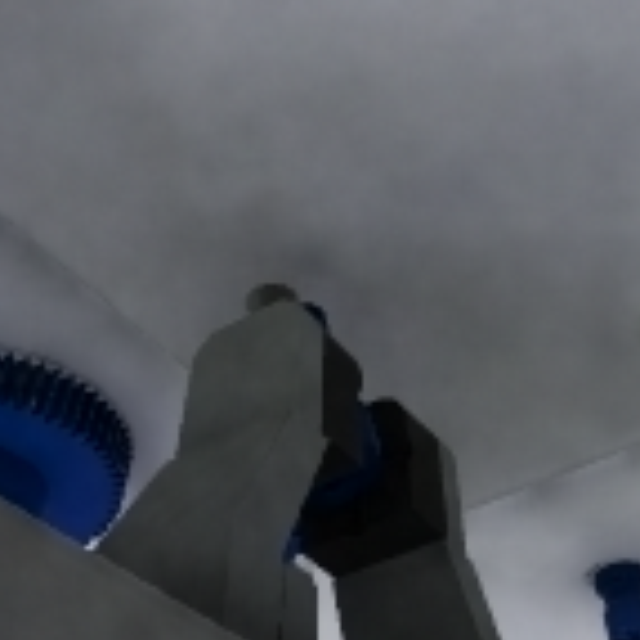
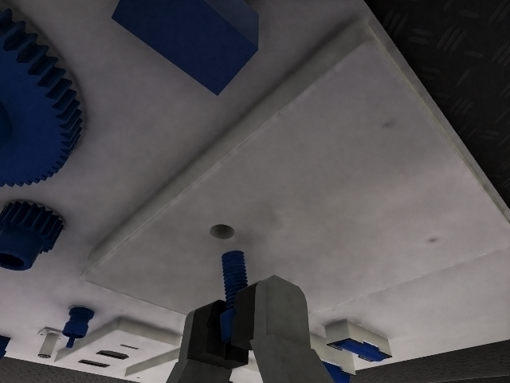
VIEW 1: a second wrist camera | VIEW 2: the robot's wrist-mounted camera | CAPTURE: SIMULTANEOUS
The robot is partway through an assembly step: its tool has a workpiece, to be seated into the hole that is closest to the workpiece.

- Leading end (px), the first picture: (300, 323)
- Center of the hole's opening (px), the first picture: (272, 303)
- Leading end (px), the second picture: (232, 254)
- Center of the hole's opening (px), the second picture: (222, 232)
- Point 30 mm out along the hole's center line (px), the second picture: (213, 314)
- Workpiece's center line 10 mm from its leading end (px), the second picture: (235, 281)
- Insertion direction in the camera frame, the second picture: [0.02, -0.74, 0.67]
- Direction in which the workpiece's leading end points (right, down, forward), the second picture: [-0.15, -0.84, 0.52]
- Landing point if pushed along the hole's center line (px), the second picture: (233, 239)
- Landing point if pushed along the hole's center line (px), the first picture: (302, 290)
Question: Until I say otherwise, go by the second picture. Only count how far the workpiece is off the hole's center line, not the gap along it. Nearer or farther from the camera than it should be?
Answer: farther
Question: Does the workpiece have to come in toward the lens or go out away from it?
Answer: in
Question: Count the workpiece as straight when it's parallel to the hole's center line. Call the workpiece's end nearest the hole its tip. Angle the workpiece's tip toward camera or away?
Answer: away
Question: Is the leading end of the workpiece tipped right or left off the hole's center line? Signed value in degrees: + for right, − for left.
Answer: -10
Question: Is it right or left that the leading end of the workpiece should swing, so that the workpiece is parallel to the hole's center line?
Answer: Right
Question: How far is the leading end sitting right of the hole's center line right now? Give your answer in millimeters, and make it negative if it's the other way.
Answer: 4.5
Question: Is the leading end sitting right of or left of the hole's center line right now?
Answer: Right
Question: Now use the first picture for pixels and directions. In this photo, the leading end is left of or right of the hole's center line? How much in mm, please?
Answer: Right, 4.8 mm
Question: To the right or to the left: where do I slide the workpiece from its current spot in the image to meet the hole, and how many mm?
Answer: To the left, 4.8 mm
